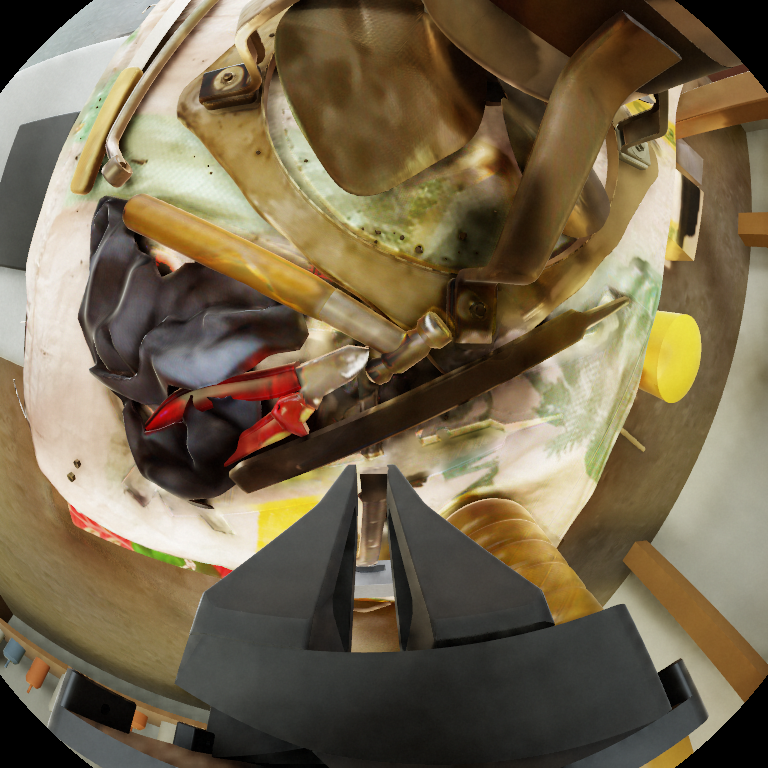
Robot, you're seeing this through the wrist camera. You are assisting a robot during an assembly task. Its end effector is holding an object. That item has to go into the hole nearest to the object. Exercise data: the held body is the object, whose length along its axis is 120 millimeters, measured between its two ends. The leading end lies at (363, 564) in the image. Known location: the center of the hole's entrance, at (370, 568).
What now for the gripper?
Swing the object's rear end 6° farther from the camera, pivoting on its leading end. Shift the object 5 mm right. Then slide it straight in.
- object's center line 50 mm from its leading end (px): (364, 540)
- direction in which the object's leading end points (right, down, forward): [-0.06, 0.72, 0.69]
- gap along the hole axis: 7 mm
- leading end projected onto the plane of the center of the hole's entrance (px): (363, 568)
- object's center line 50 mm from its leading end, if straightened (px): (366, 531)
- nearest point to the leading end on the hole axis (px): (371, 565)
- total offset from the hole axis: 5 mm
